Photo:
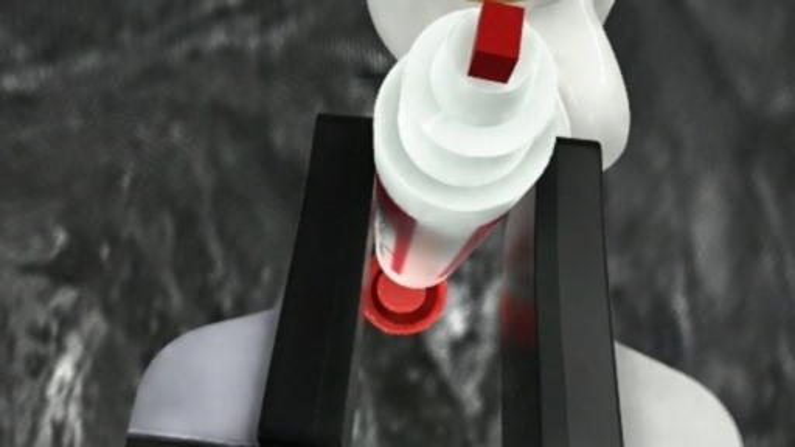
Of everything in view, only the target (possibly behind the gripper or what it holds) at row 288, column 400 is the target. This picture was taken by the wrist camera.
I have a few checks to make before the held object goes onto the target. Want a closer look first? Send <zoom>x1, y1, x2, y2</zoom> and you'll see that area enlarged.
<zoom>300, 120, 520, 340</zoom>
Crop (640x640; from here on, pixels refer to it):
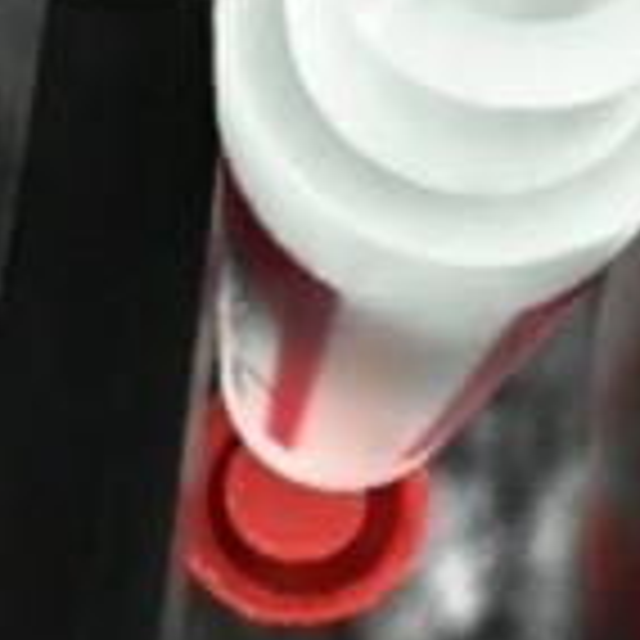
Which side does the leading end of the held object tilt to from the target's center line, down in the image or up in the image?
down
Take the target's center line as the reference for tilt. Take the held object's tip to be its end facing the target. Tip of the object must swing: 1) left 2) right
2
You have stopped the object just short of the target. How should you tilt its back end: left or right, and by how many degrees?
Left, 5°
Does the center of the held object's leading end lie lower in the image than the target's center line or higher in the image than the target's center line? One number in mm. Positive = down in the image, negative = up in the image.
-8.3
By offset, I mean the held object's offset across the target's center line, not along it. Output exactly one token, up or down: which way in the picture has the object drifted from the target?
up
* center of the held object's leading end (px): (342, 369)
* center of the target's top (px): (293, 490)
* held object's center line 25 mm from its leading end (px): (362, 316)
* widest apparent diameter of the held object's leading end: 244 px
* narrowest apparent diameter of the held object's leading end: 240 px
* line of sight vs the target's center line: 4°
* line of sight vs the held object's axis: 8°
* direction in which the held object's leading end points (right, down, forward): [-0.02, 0.15, 0.99]
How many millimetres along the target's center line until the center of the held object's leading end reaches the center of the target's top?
Unclear when looking along the axis: probably 0 to 8 mm. A side view would settle it.
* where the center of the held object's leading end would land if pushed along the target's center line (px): (343, 371)
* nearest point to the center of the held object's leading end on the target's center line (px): (292, 489)
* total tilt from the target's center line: 5°
